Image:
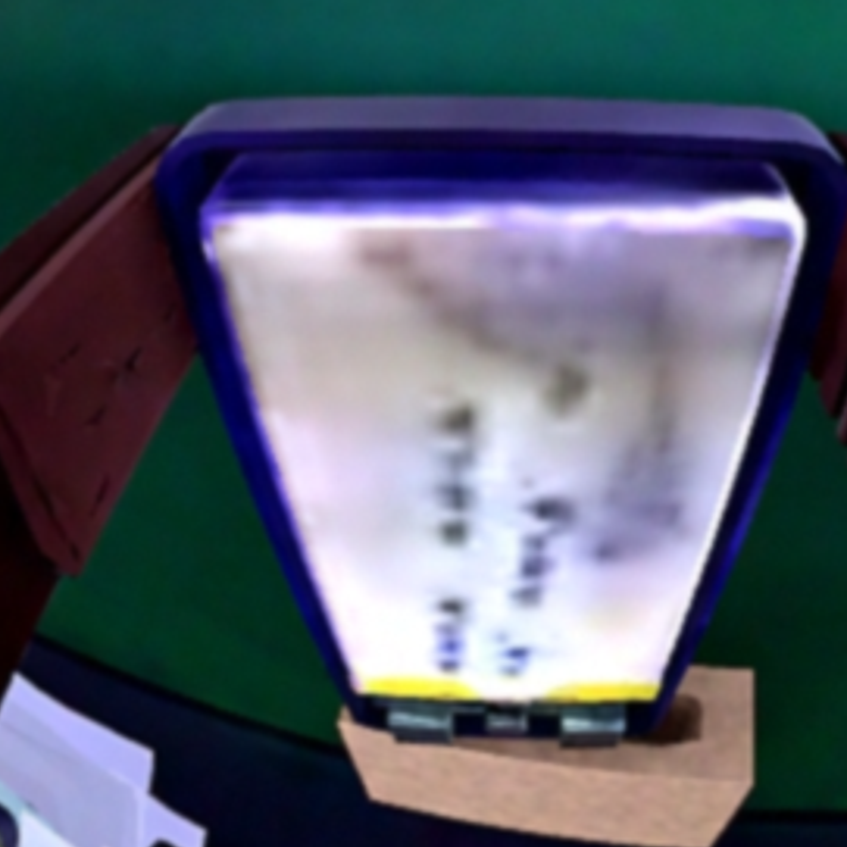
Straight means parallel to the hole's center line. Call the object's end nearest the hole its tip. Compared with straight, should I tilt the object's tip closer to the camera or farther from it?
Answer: Closer to the camera.

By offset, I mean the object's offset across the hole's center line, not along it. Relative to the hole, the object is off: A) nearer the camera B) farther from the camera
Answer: A

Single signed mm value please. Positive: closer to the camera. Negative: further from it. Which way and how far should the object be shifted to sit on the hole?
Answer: -6.3

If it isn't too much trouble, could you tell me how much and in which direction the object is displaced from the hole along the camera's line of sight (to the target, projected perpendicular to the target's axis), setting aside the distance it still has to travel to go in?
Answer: 6.3 mm toward the camera

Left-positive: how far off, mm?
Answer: 10.7 mm

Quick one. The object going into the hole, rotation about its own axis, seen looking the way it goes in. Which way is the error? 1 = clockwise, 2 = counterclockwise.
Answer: 2

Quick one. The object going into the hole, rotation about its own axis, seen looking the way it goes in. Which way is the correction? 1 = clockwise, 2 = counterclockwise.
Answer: 1

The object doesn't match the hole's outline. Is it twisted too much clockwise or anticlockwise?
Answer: anticlockwise
